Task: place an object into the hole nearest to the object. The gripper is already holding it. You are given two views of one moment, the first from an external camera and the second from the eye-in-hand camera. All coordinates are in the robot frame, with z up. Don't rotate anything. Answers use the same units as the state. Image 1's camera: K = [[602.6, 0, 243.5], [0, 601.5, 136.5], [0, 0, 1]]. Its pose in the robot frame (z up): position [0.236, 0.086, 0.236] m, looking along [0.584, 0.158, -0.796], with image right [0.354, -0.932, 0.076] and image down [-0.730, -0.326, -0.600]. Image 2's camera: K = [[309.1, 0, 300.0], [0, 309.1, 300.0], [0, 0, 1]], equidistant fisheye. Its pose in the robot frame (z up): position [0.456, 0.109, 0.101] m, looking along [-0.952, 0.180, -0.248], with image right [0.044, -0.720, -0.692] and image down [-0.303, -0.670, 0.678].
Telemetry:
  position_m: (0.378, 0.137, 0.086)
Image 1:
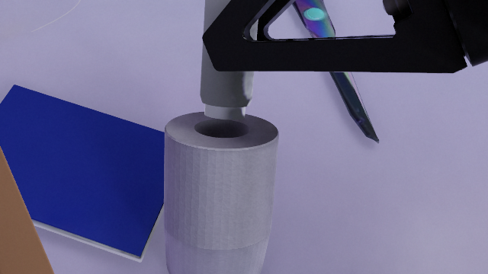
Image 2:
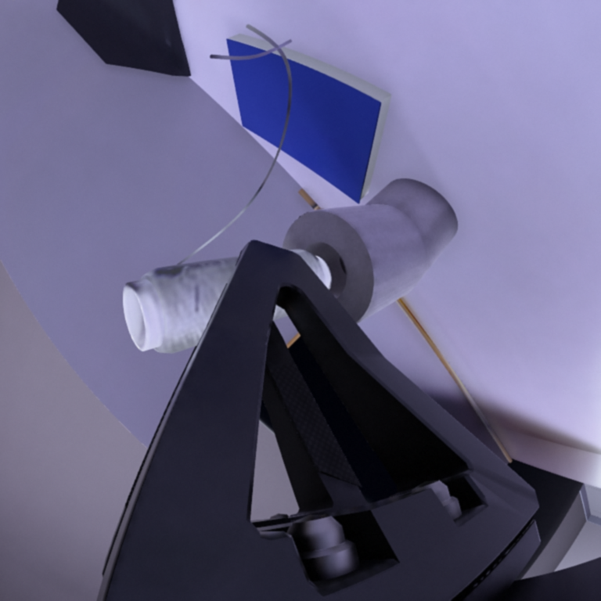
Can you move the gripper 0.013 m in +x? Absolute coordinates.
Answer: (0.391, 0.137, 0.086)
